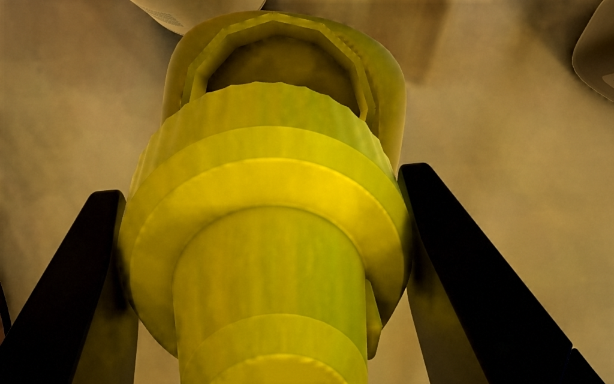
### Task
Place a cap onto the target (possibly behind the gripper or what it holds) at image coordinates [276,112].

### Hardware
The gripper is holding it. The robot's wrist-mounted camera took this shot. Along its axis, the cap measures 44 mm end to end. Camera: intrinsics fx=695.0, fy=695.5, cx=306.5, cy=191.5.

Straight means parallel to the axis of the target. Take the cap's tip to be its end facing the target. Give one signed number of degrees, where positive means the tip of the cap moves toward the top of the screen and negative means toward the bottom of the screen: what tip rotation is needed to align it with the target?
-24
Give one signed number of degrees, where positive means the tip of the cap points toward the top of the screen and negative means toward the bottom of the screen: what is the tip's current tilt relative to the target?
24
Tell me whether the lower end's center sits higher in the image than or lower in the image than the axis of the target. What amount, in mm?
15 mm lower
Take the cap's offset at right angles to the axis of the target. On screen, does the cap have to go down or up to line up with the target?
Up
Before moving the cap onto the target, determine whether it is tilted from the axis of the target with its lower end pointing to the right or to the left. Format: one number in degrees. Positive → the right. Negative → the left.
-4
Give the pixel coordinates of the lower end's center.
x=264, y=205
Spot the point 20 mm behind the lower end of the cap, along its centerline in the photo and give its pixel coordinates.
x=269, y=279
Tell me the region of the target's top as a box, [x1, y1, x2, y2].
[180, 14, 373, 208]
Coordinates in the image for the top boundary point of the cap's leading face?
x=266, y=79
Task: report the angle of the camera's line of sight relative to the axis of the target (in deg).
3
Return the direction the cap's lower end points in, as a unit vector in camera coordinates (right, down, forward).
[-0.08, -0.47, 0.88]
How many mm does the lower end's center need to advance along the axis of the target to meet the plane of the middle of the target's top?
Unclear when looking along the axis: about 7 to 21 mm. A side view would help.
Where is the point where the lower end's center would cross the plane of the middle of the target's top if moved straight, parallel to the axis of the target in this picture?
x=269, y=197
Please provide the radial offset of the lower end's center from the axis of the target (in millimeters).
15
